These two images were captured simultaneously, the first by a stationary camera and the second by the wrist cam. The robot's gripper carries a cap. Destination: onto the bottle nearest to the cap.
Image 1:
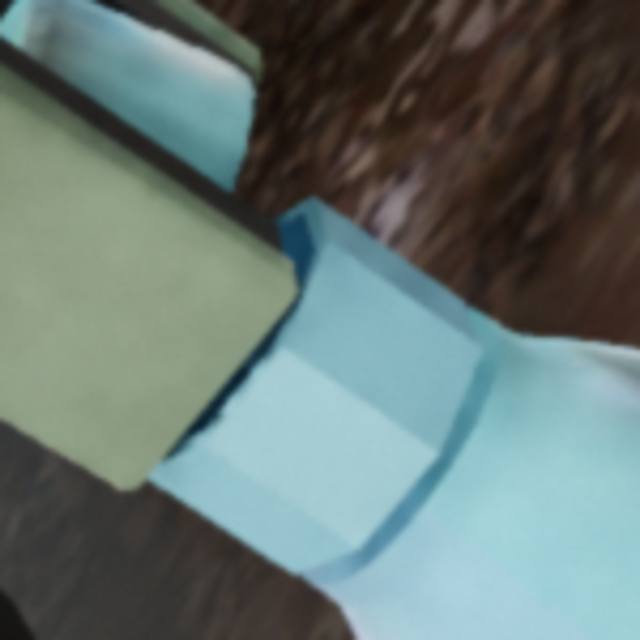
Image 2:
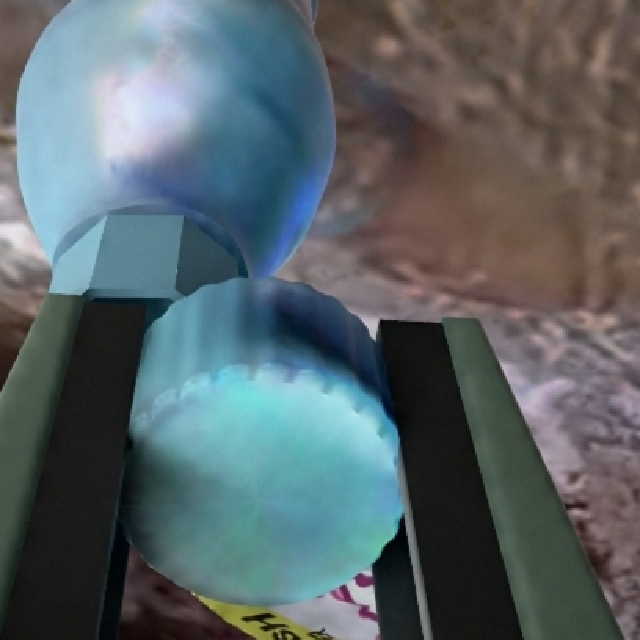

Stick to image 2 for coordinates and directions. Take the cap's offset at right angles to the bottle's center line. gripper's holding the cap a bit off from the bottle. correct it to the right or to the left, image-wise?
to the left

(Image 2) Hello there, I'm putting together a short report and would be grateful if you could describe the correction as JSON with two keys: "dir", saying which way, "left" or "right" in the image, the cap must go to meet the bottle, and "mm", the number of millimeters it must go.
{"dir": "left", "mm": 15.0}

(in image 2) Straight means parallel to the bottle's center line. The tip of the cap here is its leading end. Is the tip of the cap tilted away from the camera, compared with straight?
Yes

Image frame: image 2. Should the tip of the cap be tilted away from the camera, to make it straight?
No

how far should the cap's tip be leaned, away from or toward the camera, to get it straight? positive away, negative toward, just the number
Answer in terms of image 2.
-10°

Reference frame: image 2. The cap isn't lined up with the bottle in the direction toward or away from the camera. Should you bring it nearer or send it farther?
Farther

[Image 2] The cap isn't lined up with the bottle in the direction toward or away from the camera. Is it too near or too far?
Too near

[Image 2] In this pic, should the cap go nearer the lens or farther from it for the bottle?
Farther
